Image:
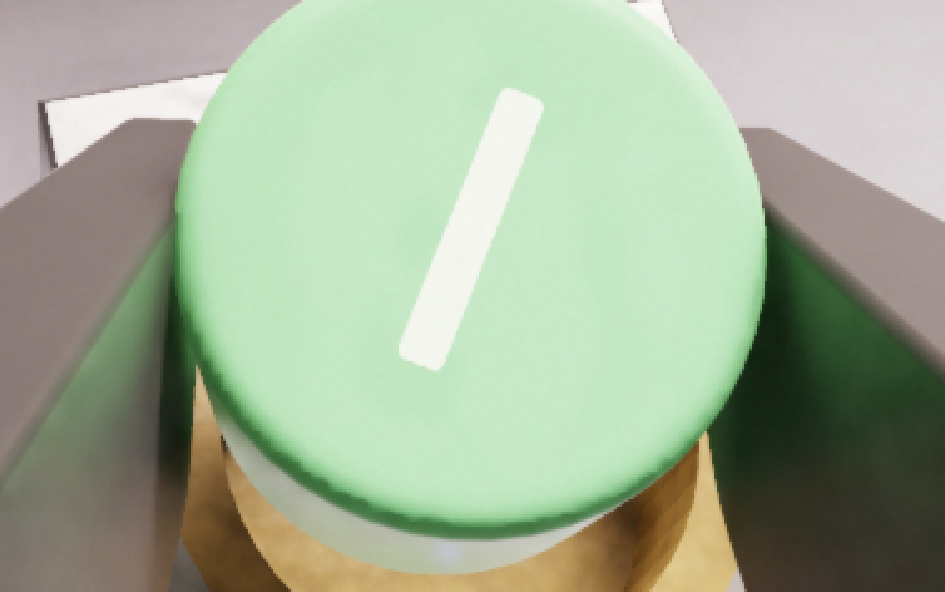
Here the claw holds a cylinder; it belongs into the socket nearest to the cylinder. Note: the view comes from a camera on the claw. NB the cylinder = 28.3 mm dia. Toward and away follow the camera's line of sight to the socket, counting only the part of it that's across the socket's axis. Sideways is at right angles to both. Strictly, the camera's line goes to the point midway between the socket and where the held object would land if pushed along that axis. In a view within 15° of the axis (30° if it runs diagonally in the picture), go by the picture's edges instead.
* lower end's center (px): (435, 332)
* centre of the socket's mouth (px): (462, 419)
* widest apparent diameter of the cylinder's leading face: 473 px
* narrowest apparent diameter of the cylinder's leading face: 462 px
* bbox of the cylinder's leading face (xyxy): [201, 108, 668, 576]
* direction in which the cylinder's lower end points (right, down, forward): [-0.02, 0.34, 0.94]
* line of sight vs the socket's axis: 20.9 degrees
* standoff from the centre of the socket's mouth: 15 mm
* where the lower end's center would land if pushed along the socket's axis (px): (399, 414)
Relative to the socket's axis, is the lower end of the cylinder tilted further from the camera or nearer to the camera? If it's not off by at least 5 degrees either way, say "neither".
further
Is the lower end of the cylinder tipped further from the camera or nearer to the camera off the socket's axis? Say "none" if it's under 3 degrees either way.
further
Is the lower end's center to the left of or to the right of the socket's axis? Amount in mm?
4 mm left
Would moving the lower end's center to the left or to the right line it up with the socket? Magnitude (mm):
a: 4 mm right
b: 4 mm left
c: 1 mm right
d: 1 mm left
a
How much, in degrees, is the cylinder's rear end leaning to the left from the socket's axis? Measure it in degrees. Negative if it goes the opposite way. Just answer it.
0.3
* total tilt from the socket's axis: 12.2 degrees
